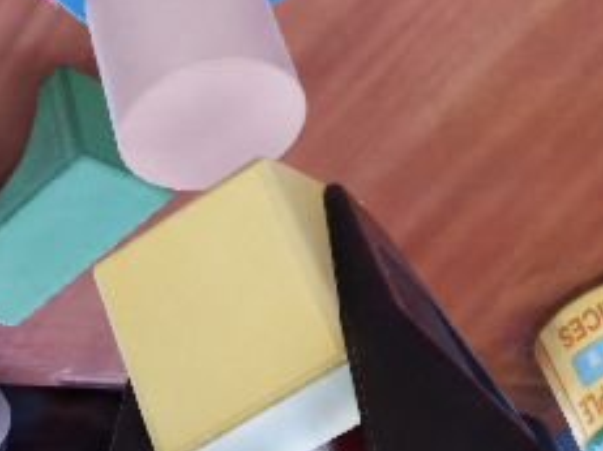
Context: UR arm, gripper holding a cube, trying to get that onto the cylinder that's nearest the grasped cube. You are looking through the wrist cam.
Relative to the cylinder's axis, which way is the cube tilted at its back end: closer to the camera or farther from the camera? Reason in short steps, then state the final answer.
Leading end at (233, 230)
20 mm back along its center line: (289, 361)
If it were straight, that would be at (271, 354)
The difference has a component of 14.7 px farther from the camera
At about 3.71 px/mm, that's 14.7 / 3.71 = 4.0 mm
Its back end leans asin(4.0 / 20) = 12° that way, so its leading end points closer to the camera
=> Farther

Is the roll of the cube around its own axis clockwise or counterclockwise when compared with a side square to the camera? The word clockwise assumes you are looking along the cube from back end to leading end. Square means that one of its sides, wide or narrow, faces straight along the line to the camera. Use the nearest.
Counterclockwise

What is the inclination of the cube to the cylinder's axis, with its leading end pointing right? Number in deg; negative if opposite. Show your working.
Leading end at (233, 230)
20 mm back along its center line: (289, 361)
If it were straight, that would be at (271, 354)
The difference has a component of 15.0 px right
At about 7.82 px/mm, that's 15.0 / 7.82 = 1.9 mm
Its back end leans asin(1.9 / 20) = 5° that way, so its leading end points left
=> -5

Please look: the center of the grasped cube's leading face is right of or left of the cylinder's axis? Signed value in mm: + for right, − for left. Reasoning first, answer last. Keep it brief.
Leading end at (233, 230), cylinder at (214, 129)
Gap along the axis ≈ 19.7 mm
Pushed straight on, it lands at (201, 125)
Its miss has a component of 11.5 px left
Scale that way ≈ 6.8 px/mm
Offset = 11.5 / 6.8 = 1.7 mm
=> -1.7
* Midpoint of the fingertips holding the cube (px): (271, 264)
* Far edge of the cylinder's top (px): (231, 185)
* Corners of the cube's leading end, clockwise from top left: (85, 266), (261, 149), (365, 198), (210, 296)
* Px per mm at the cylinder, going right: 6.8
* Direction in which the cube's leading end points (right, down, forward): [-0.39, -0.82, 0.42]
